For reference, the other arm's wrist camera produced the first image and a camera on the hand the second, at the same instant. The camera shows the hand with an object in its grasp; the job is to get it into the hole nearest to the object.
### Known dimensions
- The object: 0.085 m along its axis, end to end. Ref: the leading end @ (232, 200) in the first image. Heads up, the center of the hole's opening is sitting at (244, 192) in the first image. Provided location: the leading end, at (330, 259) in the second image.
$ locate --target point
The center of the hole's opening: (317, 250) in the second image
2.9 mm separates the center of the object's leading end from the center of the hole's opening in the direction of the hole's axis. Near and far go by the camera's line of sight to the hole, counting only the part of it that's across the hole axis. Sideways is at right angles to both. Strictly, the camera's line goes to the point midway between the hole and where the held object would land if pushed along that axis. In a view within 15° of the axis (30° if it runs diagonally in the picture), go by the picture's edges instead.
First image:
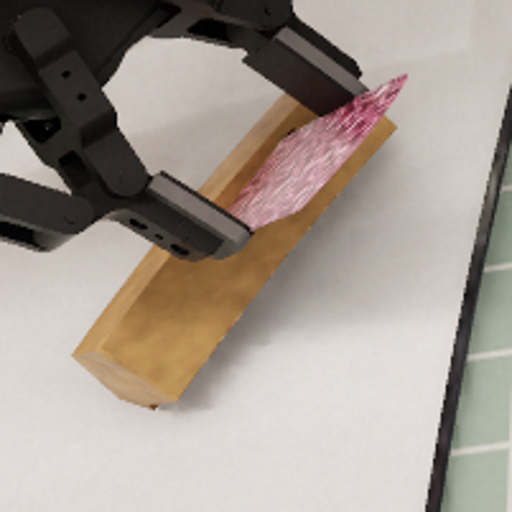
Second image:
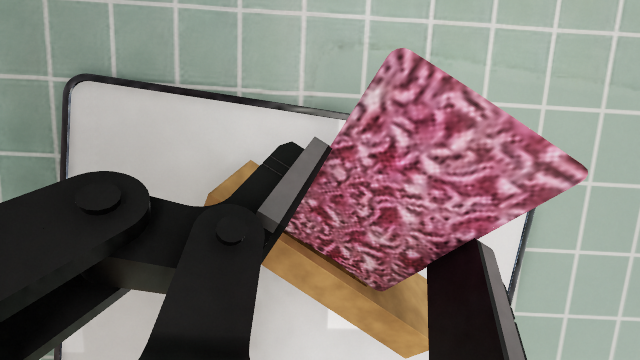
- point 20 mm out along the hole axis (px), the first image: (274, 184)
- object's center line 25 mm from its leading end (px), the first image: (265, 184)
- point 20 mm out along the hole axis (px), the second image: (340, 227)
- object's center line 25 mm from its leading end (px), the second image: (358, 233)
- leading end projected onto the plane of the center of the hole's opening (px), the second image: (326, 262)
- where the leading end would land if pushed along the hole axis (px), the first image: (227, 201)
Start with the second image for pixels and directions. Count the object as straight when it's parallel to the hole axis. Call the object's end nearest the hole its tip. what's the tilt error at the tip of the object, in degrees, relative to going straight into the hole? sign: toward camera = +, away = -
-7.2°
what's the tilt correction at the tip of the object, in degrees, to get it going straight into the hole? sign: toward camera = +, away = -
+7.2°
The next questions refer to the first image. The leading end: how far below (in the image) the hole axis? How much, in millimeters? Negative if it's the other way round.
+1.9
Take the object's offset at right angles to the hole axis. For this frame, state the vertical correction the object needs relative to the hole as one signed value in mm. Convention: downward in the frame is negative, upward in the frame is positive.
+1.9 mm
